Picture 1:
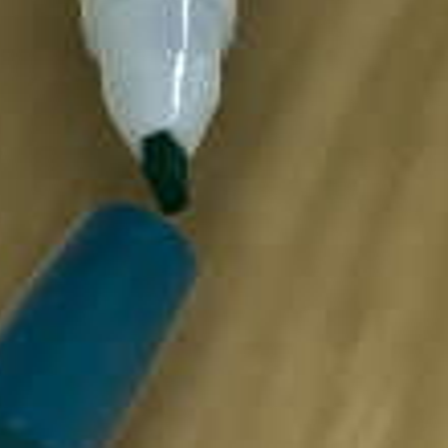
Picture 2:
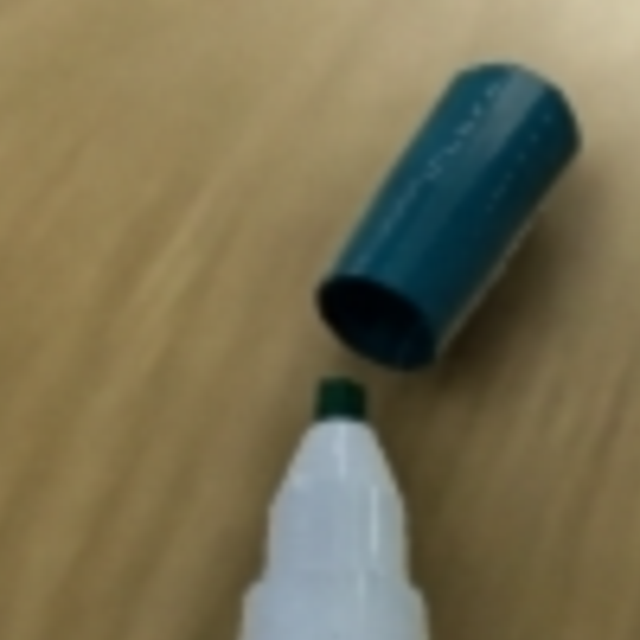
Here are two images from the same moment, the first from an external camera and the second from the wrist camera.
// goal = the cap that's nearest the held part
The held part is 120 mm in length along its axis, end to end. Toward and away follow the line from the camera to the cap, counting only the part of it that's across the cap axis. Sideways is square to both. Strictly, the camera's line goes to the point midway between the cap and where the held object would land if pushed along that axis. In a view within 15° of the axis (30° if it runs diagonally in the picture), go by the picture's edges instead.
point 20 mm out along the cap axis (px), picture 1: (216, 135)
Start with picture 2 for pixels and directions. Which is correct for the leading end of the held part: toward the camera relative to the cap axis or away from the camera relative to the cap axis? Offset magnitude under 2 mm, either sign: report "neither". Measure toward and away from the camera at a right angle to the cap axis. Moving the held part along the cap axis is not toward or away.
neither
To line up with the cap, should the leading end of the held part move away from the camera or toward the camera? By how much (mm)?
away, 0.5 mm
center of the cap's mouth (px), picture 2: (375, 324)
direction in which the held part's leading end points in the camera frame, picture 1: [0.01, 0.71, -0.70]
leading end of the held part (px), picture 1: (170, 204)
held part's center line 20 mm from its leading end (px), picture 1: (164, 67)
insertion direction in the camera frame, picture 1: [-0.42, 0.62, -0.66]
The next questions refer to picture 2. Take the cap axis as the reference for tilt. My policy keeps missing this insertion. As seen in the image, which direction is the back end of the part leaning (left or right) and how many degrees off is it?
Right, 25 degrees
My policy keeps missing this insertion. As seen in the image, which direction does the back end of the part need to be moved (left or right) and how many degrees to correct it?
Left, 25 degrees
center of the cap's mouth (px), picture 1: (136, 256)
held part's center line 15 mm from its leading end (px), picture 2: (332, 511)
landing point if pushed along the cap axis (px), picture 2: (374, 320)
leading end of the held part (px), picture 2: (337, 376)
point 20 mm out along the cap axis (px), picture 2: (278, 474)
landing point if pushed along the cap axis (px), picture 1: (138, 252)
